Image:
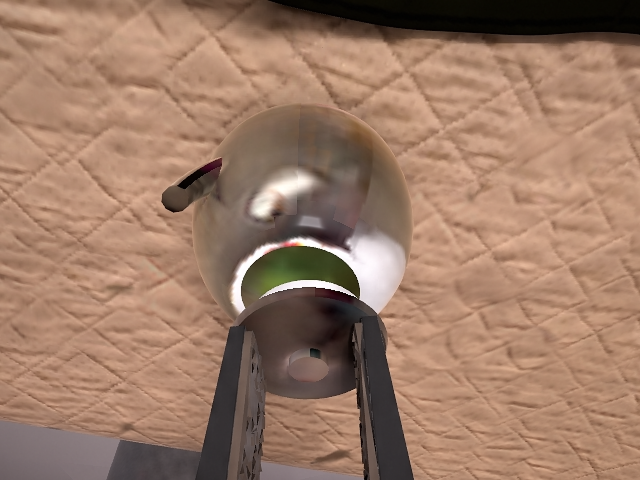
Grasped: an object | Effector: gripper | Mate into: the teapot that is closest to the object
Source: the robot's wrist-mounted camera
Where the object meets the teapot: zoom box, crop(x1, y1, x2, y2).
crop(190, 190, 440, 440)
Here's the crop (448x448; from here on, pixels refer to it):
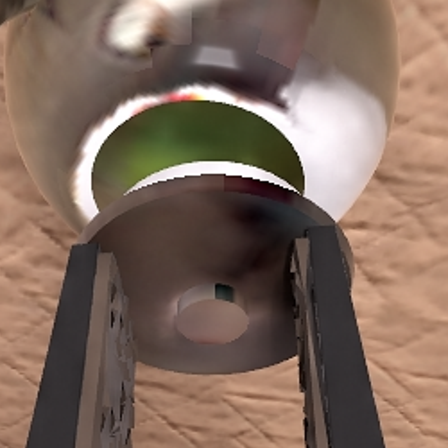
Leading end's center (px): [212, 238]
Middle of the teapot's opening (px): [198, 186]
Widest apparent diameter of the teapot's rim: 215 px
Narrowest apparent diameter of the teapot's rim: 164 px
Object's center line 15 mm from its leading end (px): [212, 309]
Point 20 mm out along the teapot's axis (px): [194, 264]
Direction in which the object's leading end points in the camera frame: [-0.02, -0.61, 0.79]
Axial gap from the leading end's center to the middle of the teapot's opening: 17.4 mm
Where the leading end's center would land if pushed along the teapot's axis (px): [213, 173]
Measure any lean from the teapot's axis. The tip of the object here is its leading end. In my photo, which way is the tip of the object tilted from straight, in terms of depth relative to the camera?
Toward the camera
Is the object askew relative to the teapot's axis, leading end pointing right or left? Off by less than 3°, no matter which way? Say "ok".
ok
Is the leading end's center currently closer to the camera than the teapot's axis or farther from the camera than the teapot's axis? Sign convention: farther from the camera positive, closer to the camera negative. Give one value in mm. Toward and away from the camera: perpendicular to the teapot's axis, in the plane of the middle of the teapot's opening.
-3.4
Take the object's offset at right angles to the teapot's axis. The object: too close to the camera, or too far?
Too close
